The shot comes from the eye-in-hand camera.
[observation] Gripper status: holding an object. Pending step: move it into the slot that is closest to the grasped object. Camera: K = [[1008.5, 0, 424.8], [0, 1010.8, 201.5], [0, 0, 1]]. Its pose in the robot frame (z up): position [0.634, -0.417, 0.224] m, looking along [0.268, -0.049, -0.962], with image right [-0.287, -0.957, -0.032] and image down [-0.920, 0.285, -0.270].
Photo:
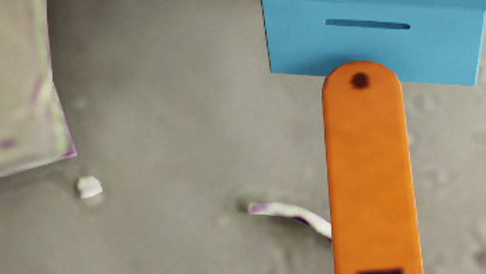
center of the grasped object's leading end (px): [358, 61]
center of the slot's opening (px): [367, 24]
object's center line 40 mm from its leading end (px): [377, 257]
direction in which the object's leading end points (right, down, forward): [-0.11, -0.88, 0.46]
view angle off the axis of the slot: 48°
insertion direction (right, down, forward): [0.05, -0.85, 0.53]
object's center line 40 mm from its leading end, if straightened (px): [339, 249]
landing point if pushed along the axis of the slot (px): [359, 55]
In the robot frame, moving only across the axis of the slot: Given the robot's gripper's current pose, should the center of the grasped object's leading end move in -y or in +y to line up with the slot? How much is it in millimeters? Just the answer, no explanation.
-y, 2.8 mm
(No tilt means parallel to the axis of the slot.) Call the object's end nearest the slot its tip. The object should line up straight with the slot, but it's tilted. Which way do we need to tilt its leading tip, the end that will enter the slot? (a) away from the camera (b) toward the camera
a
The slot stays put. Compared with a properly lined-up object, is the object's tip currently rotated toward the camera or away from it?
The tip is rotated 3° toward the camera.
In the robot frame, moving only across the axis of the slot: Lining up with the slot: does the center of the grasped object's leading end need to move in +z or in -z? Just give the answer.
+z
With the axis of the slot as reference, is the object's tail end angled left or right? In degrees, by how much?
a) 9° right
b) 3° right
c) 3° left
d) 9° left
a
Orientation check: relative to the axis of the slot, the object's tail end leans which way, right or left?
right
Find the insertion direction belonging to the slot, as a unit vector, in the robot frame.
[0.91, -0.31, -0.28]
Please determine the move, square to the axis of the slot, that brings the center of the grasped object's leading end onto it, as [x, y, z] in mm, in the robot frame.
[1.6, -2.8, 8.3]
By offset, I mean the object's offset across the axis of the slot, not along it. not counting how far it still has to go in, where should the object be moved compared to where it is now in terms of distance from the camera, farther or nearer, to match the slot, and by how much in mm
nearer, 8.9 mm
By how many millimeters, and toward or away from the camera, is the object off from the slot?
8.9 mm away from the camera.
